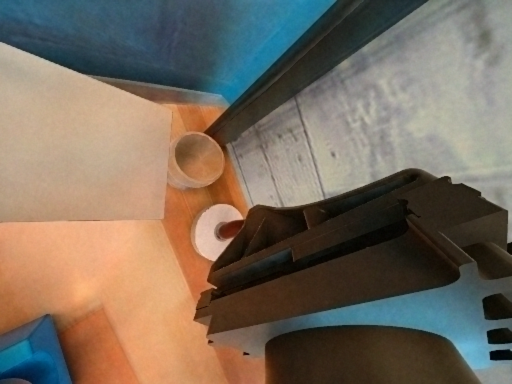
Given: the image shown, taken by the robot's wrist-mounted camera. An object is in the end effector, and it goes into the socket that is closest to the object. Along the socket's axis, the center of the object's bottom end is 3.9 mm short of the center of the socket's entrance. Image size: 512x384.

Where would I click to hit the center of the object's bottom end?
x=223, y=232

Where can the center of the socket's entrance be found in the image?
x=223, y=231

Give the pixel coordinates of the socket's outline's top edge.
x=224, y=223

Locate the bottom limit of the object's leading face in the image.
x=222, y=239

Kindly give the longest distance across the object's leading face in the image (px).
14

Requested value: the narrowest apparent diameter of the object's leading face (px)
11

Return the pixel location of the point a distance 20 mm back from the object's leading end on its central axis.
x=234, y=228

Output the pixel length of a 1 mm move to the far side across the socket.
0.7

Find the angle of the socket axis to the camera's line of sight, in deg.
28.4

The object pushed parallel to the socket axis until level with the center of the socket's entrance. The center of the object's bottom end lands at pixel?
x=221, y=231

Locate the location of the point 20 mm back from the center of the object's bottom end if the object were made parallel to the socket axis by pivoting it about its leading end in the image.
x=232, y=233

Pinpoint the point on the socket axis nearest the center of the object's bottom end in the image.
x=224, y=231

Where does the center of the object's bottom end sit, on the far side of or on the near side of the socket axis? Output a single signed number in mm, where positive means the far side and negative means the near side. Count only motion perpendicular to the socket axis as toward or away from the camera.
-2.0

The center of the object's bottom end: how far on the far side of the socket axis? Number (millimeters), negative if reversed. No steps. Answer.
-2.0

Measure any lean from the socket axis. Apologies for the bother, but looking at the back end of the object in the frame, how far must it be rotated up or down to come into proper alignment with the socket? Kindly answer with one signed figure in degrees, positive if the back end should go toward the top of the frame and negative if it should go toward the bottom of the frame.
-14.7°

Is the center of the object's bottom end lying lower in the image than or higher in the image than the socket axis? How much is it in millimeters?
0.8 mm lower

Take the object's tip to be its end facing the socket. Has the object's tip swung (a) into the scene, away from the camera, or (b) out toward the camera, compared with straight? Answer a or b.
b
